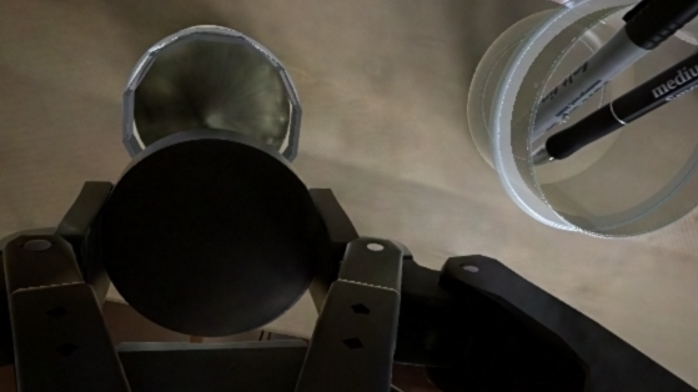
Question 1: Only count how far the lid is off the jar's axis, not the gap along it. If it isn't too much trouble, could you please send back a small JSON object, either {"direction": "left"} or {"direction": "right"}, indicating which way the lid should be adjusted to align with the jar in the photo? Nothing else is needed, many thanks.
{"direction": "left"}
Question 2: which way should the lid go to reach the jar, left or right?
left
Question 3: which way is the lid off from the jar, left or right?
right
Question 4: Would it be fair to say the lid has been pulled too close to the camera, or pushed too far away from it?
pushed
